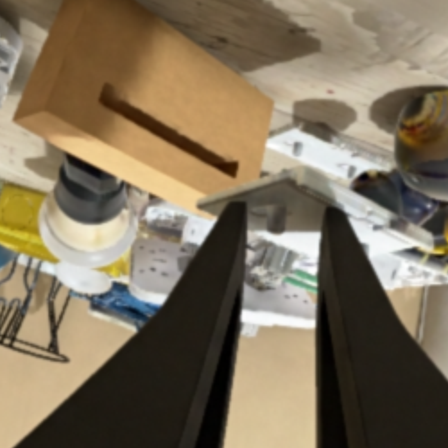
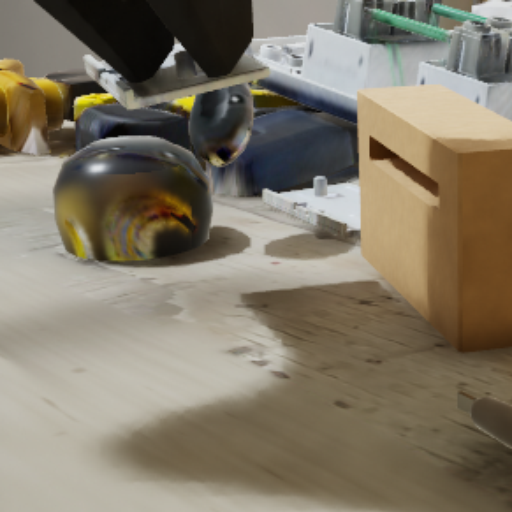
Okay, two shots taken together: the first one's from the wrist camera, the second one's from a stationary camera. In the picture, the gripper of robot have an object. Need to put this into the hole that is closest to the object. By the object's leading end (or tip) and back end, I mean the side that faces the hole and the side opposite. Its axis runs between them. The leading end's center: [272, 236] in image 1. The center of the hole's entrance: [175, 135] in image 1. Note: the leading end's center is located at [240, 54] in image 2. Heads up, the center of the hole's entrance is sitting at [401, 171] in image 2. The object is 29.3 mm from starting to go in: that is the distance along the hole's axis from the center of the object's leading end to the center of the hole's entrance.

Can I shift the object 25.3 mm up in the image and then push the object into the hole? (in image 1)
No. Swing the object's back end 9° down in the image, pivoting on its leading end. Then make that move, and push it straight in.
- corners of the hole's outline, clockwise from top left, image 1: [104, 80], [239, 161], [235, 179], [97, 102]
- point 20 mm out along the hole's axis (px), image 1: [231, 124]
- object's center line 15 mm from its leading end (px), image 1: [328, 223]
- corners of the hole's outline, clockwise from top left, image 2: [369, 134], [439, 183], [439, 213], [369, 160]
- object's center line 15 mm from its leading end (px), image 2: [165, 71]
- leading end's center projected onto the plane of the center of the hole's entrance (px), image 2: [385, 46]
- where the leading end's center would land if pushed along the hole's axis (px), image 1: [182, 235]
